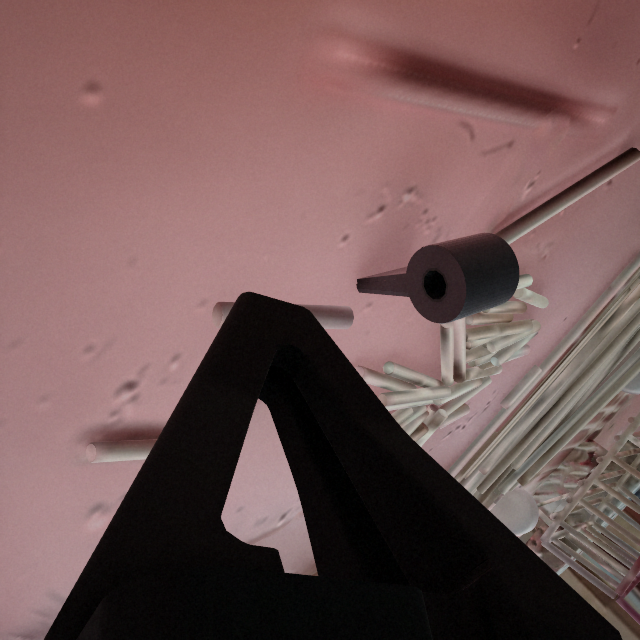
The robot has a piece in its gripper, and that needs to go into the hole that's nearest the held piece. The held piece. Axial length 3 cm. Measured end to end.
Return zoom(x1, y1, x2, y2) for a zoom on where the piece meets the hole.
zoom(230, 130, 550, 450)
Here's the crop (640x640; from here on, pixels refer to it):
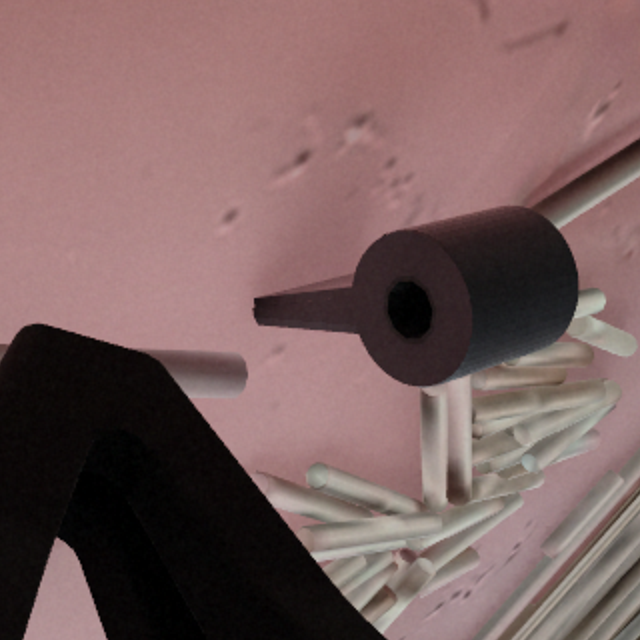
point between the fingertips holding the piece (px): [74, 370]
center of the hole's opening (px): [409, 310]
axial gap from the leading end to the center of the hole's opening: 36.0 mm
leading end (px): [235, 375]
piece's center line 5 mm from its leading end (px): [197, 374]
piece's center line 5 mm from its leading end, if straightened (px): [199, 385]
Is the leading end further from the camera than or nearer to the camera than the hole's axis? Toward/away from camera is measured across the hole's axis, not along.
nearer
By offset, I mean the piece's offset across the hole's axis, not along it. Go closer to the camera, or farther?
Farther.
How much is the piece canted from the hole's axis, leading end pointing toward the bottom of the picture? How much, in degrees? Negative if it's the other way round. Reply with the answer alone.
14
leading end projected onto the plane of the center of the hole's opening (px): [457, 309]
